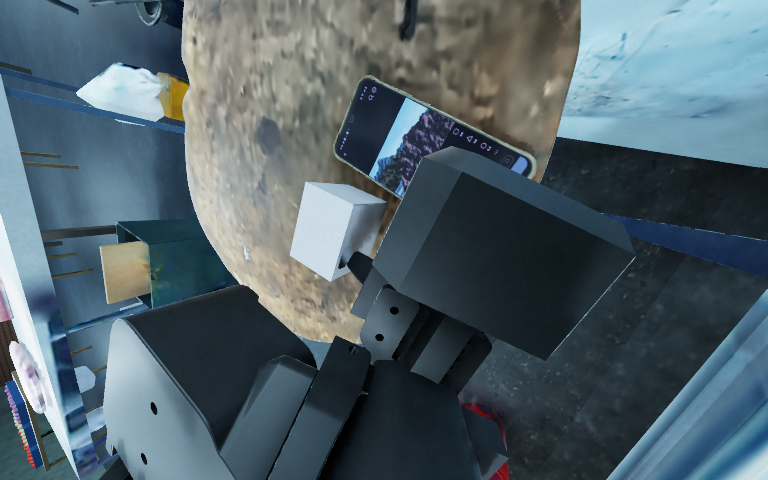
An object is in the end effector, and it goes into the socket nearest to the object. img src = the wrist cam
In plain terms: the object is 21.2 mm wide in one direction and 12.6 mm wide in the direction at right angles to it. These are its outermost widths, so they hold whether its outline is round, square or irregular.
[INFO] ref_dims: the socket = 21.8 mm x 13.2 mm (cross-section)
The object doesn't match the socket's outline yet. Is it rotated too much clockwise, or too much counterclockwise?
It's rotated too much clockwise.
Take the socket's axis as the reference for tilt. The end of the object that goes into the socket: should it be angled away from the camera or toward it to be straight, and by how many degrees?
Toward the camera, 8°
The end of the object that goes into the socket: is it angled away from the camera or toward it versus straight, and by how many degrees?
Away from the camera, 8°
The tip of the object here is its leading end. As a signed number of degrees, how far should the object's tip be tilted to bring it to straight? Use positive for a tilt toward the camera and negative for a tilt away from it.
+8°
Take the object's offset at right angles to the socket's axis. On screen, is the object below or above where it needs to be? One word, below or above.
above
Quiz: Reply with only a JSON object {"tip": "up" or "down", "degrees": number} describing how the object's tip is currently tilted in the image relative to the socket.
{"tip": "up", "degrees": 8}
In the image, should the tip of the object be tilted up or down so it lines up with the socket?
down
